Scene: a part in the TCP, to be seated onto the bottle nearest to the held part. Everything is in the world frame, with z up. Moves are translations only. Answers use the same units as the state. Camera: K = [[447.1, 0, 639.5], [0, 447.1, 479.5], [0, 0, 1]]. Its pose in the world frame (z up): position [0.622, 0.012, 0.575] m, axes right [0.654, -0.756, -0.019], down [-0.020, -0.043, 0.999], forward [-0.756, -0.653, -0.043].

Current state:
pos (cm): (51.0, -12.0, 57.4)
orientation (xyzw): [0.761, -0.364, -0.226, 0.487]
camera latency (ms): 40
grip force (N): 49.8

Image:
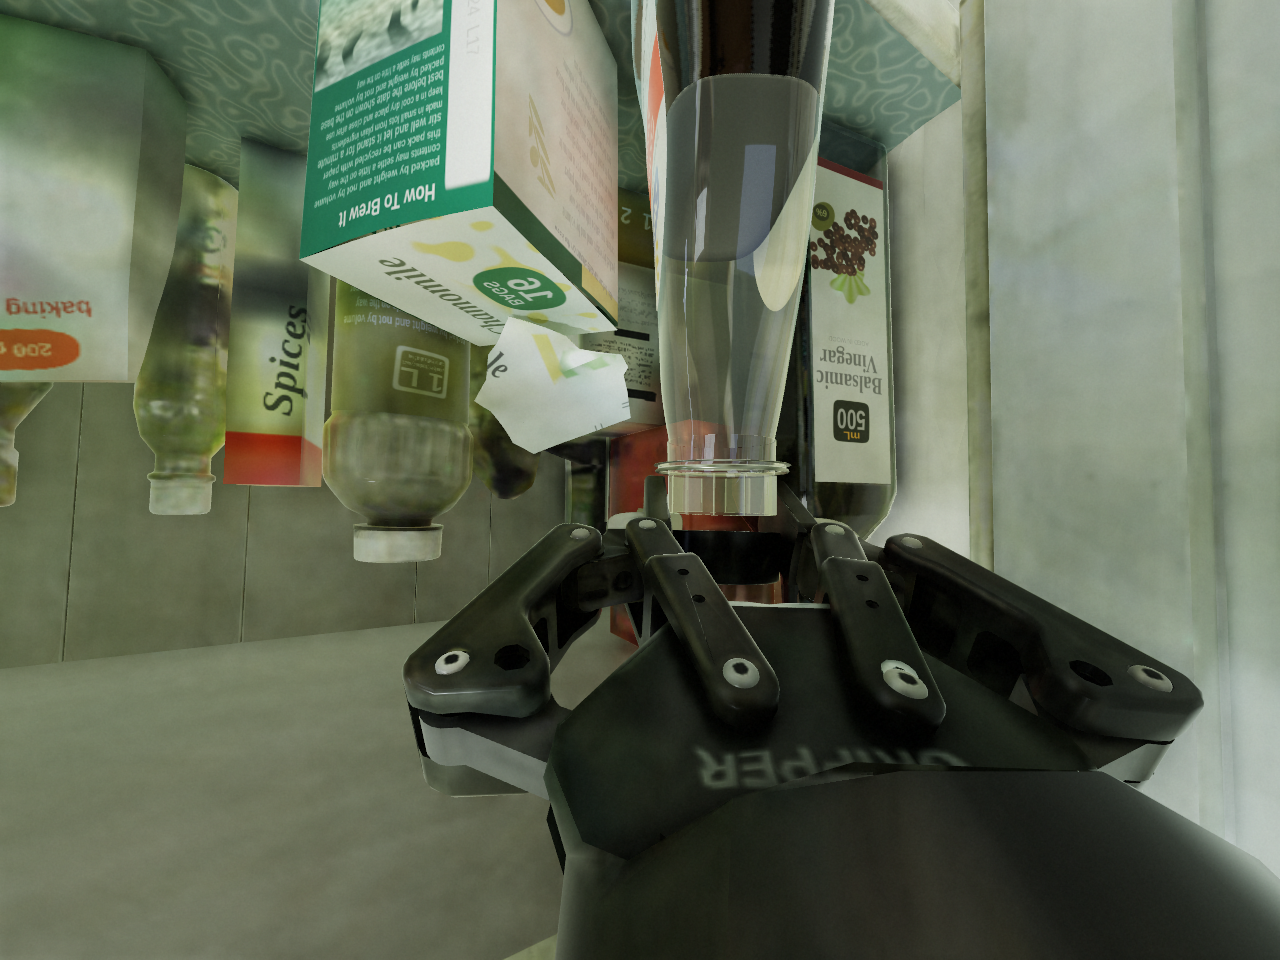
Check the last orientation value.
[0.761, -0.364, -0.226, 0.487]

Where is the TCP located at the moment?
(51.0, -12.0, 57.4)
